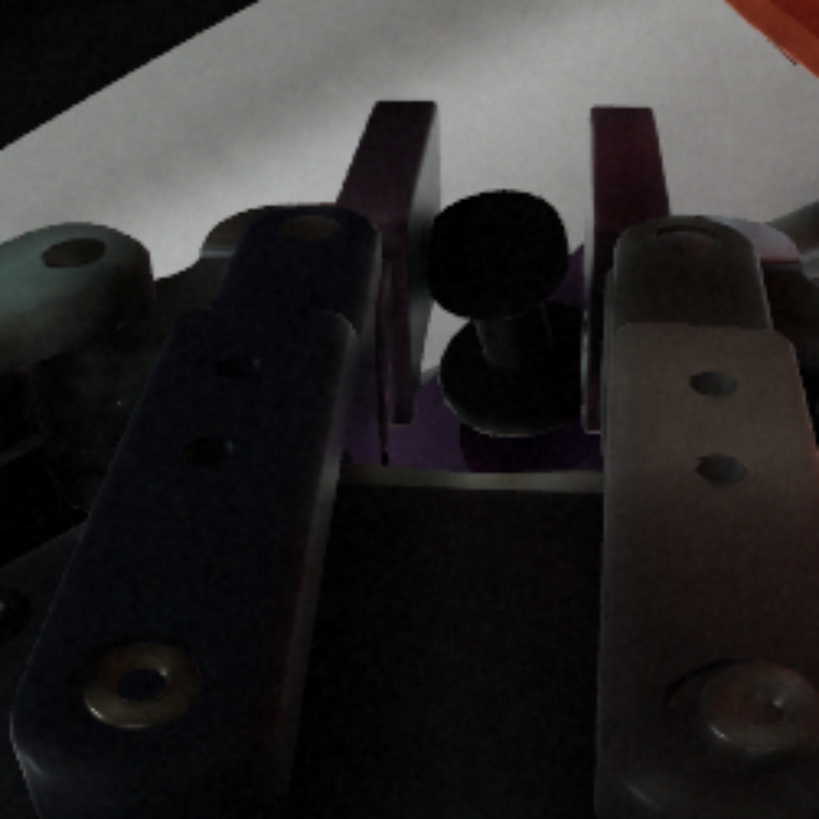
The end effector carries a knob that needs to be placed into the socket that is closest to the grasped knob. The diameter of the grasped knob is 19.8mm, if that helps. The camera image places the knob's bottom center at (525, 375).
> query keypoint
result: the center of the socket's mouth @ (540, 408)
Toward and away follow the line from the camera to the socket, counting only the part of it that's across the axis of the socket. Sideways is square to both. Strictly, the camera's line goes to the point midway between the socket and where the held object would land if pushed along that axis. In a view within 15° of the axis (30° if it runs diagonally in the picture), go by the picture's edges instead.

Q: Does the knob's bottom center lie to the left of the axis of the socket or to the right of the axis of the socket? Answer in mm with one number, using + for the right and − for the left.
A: 1

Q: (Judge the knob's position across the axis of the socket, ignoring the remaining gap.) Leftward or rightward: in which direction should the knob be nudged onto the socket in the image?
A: Leftward

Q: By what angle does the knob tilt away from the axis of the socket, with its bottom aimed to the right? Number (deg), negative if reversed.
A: -16

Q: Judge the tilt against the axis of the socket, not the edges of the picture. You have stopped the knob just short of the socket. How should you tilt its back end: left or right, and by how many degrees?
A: Left, 16°

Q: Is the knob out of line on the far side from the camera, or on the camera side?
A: On the far side from the camera, 1 mm.
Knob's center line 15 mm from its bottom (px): (501, 282)
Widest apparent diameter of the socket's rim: 184 px
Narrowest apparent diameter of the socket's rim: 129 px
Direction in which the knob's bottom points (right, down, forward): [0.17, 0.69, 0.70]
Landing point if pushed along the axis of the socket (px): (542, 396)
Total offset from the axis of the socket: 2 mm
